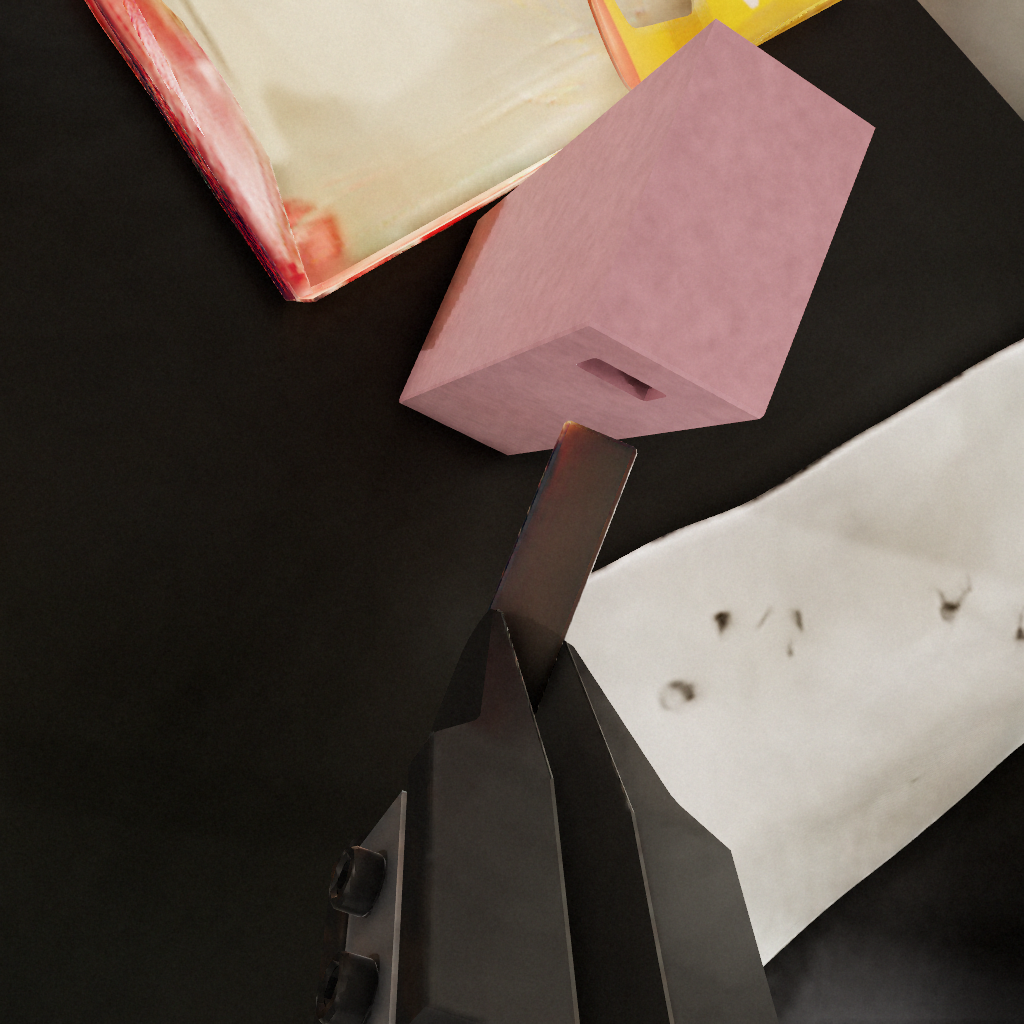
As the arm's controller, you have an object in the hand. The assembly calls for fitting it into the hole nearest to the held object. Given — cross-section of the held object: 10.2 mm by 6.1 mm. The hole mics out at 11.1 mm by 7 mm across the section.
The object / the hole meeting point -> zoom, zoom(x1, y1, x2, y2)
zoom(440, 320, 890, 770)
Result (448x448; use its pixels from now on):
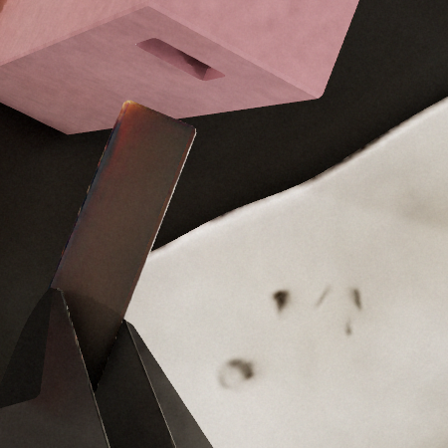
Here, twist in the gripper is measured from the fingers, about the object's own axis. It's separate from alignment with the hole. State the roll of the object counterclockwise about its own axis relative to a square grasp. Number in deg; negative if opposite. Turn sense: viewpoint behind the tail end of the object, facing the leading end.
18.7
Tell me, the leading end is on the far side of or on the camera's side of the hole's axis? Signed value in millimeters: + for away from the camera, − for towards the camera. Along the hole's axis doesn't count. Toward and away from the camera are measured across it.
3.2
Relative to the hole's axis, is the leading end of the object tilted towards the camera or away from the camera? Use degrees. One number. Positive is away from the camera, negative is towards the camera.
6.6
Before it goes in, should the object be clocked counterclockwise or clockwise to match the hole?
clockwise
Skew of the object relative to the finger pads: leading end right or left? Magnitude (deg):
1.0 degrees right
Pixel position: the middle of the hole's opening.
(180, 60)
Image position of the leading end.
(158, 118)
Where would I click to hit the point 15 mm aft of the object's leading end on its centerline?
(117, 221)
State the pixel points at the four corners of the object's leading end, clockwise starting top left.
(126, 96), (199, 126), (190, 139), (120, 110)
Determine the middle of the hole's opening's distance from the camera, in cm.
13.7 cm
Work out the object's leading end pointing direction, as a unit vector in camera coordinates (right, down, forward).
[0.37, -0.90, 0.25]
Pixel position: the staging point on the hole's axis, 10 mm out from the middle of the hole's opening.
(151, 130)
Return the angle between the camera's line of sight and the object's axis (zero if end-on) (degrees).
70.2
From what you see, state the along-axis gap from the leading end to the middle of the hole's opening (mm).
7.5
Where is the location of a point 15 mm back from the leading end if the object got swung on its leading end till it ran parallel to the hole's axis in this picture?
(116, 223)
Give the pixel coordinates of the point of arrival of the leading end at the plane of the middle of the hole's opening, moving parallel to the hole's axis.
(179, 67)
